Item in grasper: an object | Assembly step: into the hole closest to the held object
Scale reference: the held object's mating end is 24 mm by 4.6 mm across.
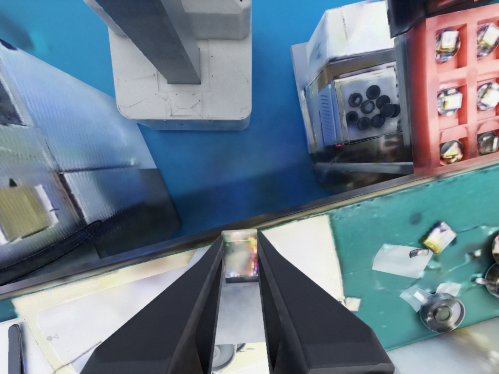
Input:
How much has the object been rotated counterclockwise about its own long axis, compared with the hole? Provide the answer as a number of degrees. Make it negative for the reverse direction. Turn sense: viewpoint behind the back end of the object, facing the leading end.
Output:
+1
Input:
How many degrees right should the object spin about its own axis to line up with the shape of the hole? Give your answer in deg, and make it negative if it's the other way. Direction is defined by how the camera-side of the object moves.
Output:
-1
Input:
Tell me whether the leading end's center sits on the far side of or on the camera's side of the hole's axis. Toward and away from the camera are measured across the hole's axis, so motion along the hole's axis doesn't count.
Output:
far side
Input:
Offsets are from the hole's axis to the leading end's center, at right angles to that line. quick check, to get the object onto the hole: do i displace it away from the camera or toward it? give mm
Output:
toward the camera, 1.8 mm
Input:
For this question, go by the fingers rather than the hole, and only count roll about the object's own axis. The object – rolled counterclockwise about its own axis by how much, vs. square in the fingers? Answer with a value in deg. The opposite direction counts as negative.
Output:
-2
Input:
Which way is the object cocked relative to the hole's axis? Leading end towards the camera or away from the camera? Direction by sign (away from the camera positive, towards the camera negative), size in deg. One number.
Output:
+1
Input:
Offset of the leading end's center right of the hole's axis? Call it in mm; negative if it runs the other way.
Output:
-0.1
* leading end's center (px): (242, 275)
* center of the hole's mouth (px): (242, 279)
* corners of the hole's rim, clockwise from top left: (225, 277), (260, 275), (261, 281), (224, 283)
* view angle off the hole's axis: 52°
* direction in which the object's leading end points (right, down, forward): [0.06, 0.99, 0.16]
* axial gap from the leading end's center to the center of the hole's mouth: 1.9 mm
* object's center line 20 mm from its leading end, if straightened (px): (240, 248)
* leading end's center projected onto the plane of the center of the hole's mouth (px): (242, 277)
